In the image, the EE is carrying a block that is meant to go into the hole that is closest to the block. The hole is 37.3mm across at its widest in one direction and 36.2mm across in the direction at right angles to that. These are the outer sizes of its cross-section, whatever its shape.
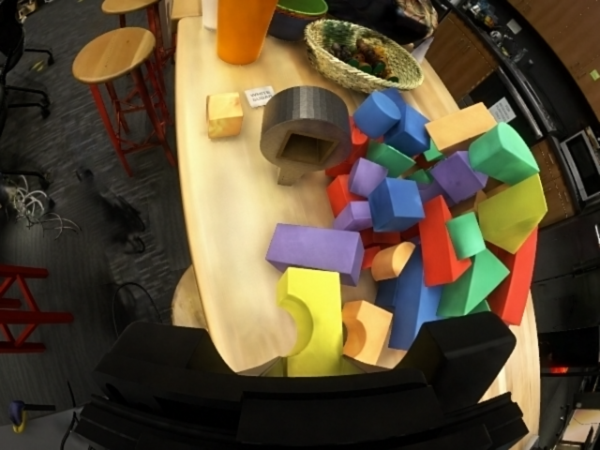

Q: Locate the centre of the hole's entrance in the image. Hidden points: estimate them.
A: (306, 149)

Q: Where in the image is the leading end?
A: (306, 277)

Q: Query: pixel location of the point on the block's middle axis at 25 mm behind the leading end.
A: (306, 311)

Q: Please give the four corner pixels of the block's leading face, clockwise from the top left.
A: (288, 266), (339, 271), (321, 287), (276, 283)

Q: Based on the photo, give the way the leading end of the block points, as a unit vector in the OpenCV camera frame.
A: [0.00, -0.85, 0.53]

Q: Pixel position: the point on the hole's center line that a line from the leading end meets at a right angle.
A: (307, 278)

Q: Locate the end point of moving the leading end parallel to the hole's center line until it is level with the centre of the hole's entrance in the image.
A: (305, 149)

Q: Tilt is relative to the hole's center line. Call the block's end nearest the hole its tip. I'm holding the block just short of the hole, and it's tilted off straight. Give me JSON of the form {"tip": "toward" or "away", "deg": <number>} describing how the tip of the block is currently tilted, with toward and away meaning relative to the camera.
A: {"tip": "away", "deg": 13}

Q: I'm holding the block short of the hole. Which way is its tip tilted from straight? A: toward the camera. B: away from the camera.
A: B

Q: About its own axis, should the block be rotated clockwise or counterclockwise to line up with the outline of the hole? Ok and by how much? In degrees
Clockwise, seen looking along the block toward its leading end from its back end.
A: 1° clockwise

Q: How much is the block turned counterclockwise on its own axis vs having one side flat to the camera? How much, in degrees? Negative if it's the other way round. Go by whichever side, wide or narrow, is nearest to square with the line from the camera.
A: -19

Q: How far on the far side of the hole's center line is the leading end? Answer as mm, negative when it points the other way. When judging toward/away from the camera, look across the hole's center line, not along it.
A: -0.4

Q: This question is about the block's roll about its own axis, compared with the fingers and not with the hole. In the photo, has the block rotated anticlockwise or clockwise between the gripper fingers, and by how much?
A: It has rotated 19° clockwise between the fingers.

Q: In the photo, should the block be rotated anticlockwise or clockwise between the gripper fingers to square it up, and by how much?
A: It should be rotated 19° anticlockwise between the fingers.

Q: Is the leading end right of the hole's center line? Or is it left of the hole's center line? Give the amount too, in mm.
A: 0.5 mm left

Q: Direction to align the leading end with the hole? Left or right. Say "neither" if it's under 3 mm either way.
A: neither
